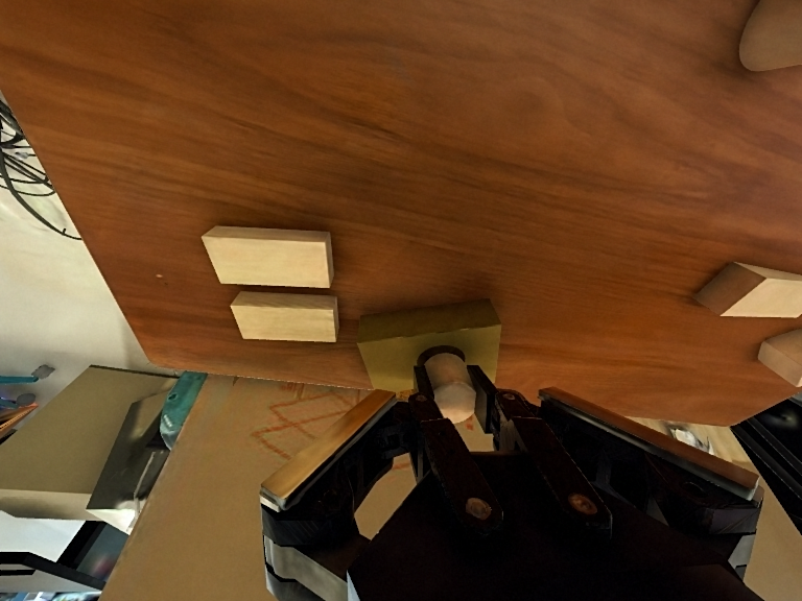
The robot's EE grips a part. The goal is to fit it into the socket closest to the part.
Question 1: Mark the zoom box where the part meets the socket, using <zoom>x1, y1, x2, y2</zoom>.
<zoom>390, 310, 510, 430</zoom>
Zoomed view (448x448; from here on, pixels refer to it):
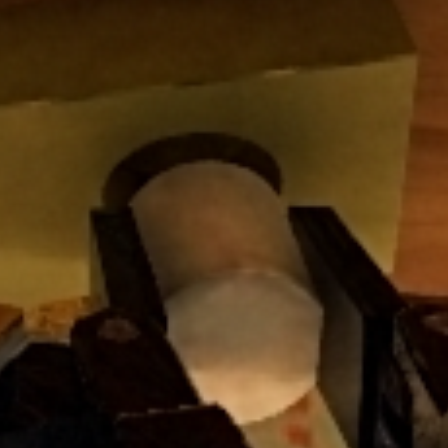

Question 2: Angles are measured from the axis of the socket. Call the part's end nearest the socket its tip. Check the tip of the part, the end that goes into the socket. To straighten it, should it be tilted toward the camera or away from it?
Toward the camera

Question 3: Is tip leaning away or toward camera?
away

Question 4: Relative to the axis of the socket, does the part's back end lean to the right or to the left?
Right

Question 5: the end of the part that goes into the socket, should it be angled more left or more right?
right

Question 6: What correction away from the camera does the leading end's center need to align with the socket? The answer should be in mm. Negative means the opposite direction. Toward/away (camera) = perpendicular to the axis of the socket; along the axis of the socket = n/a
-3.2

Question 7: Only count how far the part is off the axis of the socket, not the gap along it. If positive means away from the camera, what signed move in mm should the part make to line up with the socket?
-3.2 mm

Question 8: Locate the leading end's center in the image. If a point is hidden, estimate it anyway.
(202, 230)

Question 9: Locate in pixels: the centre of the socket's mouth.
(191, 193)

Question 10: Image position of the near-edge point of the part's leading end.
(187, 161)

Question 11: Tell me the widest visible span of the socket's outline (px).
182 px

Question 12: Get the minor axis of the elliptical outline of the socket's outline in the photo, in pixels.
114 px

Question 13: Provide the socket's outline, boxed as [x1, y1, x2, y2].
[102, 132, 282, 248]

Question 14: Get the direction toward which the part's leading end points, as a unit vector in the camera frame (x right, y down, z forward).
[-0.03, -0.36, 0.93]

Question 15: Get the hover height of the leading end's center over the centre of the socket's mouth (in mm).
5.7 mm

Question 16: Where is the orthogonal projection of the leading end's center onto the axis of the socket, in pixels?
(196, 219)

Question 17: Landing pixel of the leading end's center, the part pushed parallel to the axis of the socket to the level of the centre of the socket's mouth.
(197, 204)
